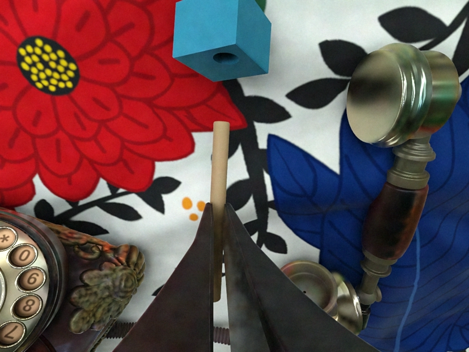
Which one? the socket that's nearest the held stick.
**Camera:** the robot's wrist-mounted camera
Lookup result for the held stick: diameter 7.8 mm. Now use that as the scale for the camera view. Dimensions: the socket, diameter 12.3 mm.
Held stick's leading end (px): (221, 122)
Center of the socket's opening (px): (226, 58)
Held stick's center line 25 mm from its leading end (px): (219, 173)
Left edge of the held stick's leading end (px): (213, 121)
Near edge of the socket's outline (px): (226, 52)
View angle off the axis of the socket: 66.2°
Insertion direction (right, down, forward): [0.06, -1.00, 0.00]
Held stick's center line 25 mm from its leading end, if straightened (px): (218, 173)
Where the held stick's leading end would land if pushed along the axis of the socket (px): (225, 62)
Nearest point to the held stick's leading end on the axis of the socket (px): (222, 120)
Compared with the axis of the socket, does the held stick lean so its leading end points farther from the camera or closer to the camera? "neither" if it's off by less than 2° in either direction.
Closer
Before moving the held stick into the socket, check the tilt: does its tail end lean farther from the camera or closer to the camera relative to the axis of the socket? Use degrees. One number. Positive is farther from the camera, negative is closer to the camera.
4.6
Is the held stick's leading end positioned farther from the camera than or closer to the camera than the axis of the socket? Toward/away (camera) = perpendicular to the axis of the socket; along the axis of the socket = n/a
Farther
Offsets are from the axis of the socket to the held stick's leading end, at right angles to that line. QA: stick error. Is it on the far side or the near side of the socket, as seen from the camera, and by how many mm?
Far side, 4.4 mm
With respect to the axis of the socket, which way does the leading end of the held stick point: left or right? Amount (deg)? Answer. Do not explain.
0.8° left
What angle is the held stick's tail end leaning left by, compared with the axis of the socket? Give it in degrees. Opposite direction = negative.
-0.8
